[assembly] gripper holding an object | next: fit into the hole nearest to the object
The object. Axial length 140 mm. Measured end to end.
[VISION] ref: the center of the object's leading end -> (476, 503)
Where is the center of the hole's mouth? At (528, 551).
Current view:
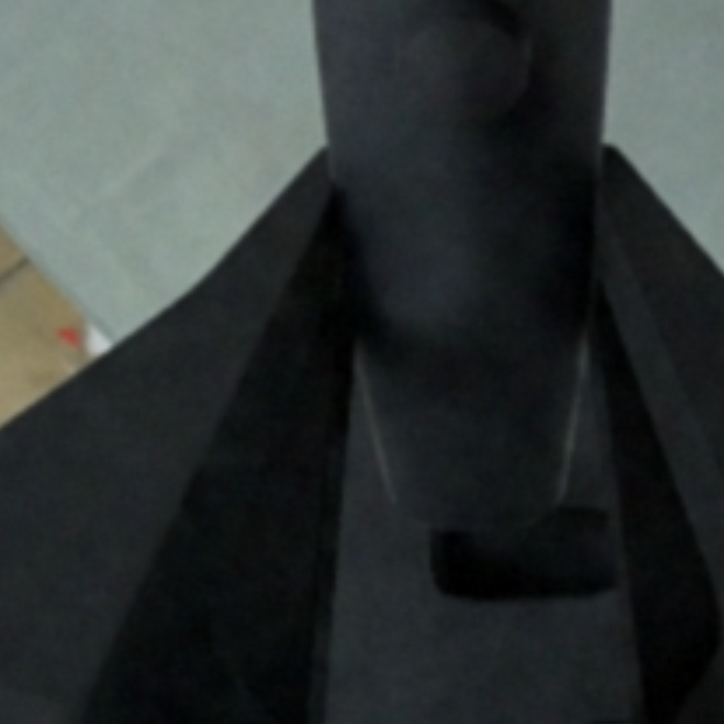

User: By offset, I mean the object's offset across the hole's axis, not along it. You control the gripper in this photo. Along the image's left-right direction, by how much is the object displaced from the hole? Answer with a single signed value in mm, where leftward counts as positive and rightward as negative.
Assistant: +7.6 mm
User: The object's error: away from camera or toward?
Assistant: Away from the camera.
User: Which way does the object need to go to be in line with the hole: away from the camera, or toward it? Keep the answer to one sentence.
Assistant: It needs to go toward the camera.
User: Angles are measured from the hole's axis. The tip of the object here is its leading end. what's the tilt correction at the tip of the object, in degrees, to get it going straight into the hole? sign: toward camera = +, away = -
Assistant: +13.5°
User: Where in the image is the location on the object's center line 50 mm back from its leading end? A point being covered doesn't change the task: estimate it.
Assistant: (470, 288)
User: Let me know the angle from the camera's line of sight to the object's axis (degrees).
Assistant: 30.0 degrees
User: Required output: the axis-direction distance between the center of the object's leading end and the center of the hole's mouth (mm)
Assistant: 8.0 mm
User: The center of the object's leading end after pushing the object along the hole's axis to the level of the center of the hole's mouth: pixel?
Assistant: (477, 536)
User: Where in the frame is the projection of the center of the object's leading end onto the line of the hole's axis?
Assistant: (528, 518)
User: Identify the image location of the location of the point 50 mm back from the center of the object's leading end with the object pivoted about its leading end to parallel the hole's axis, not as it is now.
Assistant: (470, 227)
